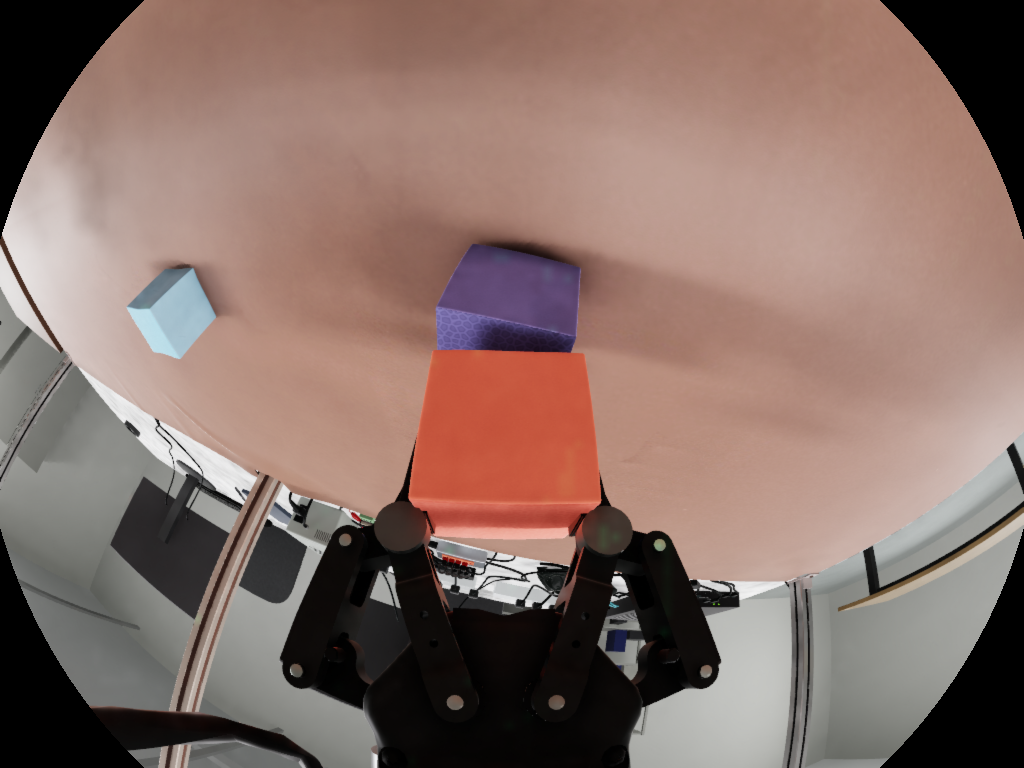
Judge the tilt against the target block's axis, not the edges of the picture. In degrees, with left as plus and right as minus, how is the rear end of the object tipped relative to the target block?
-12°
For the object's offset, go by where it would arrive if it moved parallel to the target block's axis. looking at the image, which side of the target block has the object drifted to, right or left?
right
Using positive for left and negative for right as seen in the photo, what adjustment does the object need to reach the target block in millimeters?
+6 mm
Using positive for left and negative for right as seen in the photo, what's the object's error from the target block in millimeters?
-6 mm
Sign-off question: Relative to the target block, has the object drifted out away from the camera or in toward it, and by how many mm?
Out away from the camera, 2 mm
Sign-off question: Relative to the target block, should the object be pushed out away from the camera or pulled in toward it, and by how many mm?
In toward the camera, 2 mm
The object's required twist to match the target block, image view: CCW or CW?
CW
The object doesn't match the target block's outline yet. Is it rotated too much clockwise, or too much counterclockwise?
It's rotated too much counterclockwise.
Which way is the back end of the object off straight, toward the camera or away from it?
Away from the camera, by 5°.
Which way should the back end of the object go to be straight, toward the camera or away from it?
Toward the camera, by 5°.
